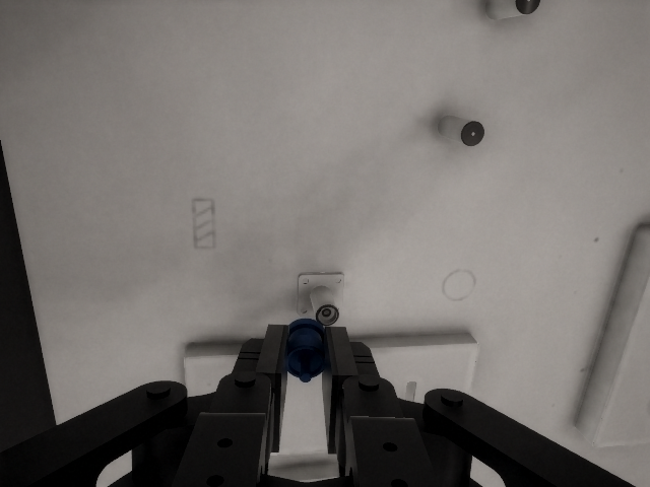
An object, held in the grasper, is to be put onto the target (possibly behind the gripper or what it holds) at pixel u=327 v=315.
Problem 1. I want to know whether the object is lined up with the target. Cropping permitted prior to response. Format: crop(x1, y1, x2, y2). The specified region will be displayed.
crop(220, 270, 350, 400)
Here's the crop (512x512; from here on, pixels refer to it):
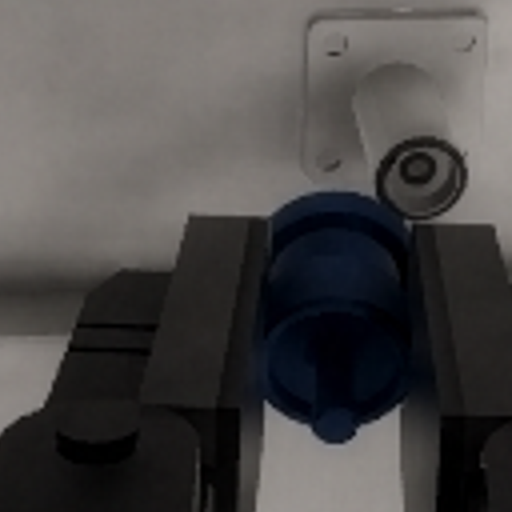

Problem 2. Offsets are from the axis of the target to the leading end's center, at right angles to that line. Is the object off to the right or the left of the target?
It's off to the left.

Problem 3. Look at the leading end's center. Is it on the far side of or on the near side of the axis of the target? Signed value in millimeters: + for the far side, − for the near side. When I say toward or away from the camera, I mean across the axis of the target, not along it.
+3.8

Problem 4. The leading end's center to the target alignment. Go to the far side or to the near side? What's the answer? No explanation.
near side

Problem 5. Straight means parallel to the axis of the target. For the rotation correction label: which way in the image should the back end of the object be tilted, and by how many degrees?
Right, 8°

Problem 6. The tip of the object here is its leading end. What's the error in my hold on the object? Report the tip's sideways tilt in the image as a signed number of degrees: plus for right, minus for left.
8°

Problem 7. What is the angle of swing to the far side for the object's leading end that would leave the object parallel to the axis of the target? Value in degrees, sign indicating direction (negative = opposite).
+1
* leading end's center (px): (335, 256)
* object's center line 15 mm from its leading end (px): (332, 366)
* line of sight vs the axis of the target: 32°
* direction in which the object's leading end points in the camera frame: [-0.02, -0.41, 0.91]
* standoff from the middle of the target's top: 1.9 mm
